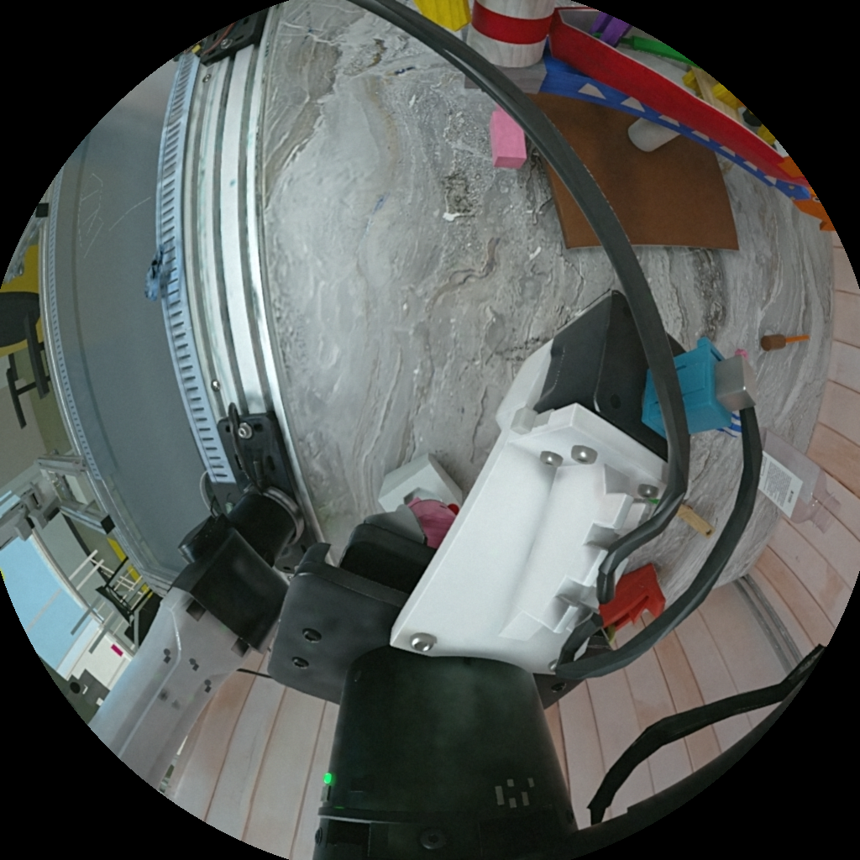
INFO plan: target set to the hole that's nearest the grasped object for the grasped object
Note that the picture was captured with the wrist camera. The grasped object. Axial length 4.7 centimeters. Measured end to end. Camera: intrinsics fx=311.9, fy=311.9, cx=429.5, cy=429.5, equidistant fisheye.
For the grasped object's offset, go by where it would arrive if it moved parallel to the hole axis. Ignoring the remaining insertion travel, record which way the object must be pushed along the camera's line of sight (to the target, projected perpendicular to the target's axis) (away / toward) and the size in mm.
Away, 2.4 mm
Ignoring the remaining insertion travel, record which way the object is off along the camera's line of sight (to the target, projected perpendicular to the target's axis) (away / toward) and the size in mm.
Toward, 2.4 mm
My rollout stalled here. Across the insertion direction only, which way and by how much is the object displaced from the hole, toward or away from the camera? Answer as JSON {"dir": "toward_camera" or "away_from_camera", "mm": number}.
{"dir": "toward_camera", "mm": 2.4}
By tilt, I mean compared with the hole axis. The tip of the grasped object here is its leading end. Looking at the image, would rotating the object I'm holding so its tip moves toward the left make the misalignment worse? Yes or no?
Yes
